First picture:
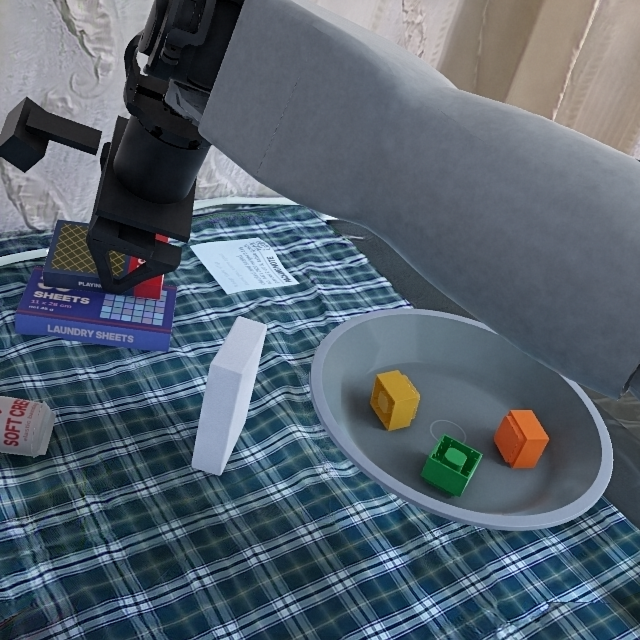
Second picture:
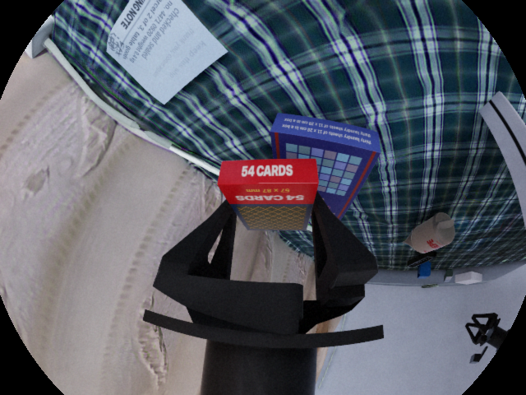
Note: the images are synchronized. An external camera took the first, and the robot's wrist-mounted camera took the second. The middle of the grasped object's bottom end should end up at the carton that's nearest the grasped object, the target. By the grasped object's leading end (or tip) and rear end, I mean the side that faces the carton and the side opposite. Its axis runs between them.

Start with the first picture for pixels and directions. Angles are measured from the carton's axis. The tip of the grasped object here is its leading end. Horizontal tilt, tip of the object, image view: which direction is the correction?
Left

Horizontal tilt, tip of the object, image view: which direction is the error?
Right

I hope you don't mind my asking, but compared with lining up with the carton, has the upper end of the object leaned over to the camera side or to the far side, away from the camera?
Camera side

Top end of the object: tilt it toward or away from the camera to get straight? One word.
away

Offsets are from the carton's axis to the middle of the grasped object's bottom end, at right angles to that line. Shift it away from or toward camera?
Toward

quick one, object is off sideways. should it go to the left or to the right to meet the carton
to the left
